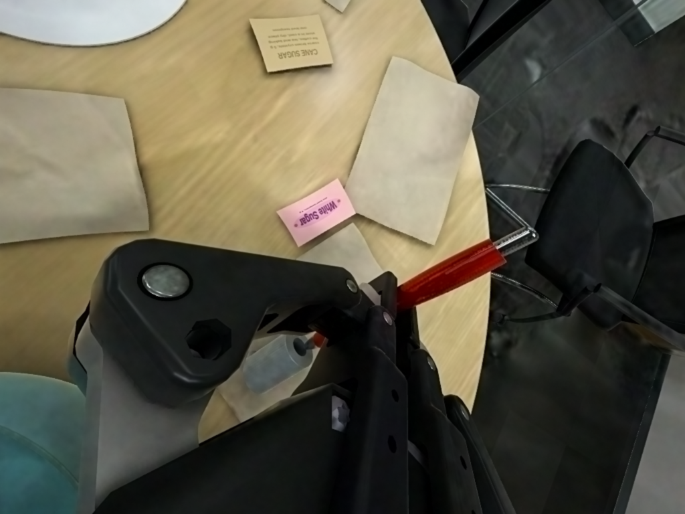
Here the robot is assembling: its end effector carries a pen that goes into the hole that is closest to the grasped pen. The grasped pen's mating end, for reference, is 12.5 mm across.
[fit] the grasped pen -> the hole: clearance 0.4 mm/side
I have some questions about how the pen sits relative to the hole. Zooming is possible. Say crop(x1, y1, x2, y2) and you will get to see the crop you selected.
crop(260, 280, 360, 380)
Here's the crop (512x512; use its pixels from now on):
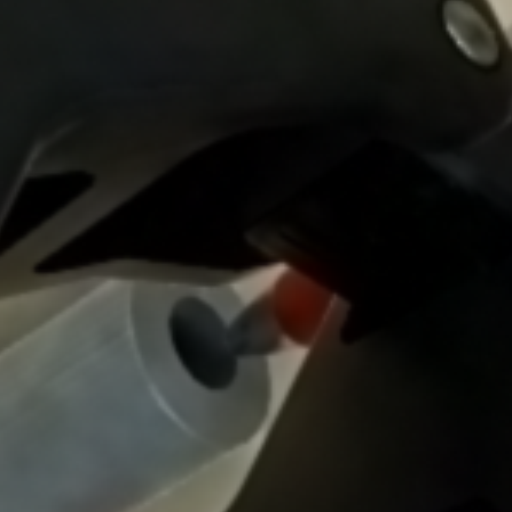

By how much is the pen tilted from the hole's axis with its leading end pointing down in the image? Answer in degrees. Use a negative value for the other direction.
-3.7

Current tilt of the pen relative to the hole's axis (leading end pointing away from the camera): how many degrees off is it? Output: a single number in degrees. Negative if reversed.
19.3

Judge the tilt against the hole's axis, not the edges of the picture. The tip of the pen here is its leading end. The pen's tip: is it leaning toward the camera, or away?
away

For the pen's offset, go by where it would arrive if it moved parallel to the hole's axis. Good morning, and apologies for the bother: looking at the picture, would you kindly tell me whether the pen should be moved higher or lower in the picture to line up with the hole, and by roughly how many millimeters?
Higher, by 2.1 mm

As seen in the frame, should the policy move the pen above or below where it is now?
Above
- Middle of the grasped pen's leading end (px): (234, 341)
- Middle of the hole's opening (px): (203, 342)
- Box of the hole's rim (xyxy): [169, 296, 236, 390]
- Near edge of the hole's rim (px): (178, 357)
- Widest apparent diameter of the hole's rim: 100 px
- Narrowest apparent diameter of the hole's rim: 56 px
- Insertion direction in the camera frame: [-0.79, 0.57, 0.21]
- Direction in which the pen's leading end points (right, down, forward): [-0.68, 0.51, 0.52]
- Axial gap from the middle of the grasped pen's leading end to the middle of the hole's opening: 4.1 mm
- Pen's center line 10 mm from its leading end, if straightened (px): (291, 304)
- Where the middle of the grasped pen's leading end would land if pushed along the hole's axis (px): (211, 355)
